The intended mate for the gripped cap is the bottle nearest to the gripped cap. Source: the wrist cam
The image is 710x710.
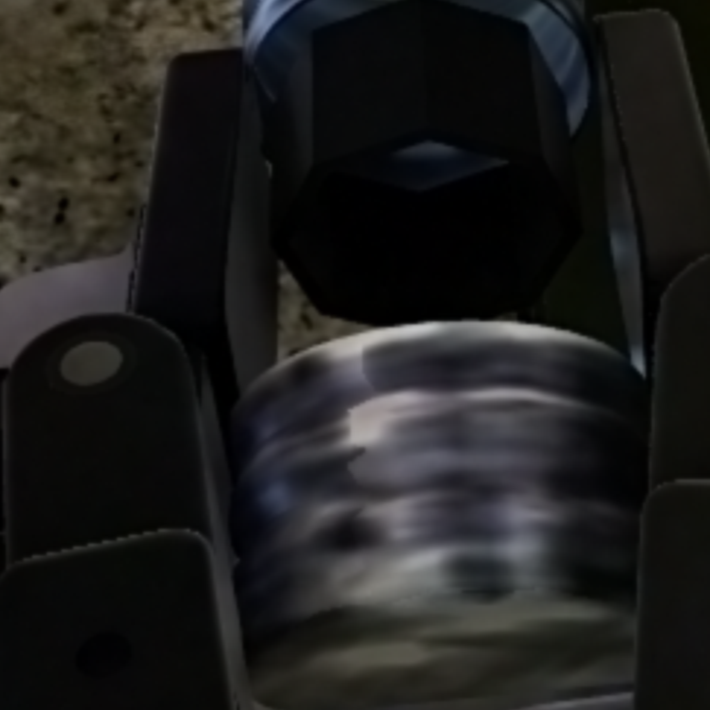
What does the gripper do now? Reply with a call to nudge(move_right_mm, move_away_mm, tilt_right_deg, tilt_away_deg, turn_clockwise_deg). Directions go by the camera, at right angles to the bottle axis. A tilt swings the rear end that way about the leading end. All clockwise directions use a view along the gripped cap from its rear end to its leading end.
nudge(-0.1, 2.5, 0, -15, 0)
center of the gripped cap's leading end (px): (440, 406)
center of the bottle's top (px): (428, 237)
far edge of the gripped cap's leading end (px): (445, 481)
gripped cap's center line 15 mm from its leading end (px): (454, 620)
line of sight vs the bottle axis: 48.4°
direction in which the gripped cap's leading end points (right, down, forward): [-0.08, -0.82, 0.56]
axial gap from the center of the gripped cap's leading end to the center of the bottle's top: 18 mm
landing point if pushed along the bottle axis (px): (428, 215)
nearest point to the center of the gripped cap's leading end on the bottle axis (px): (441, 428)
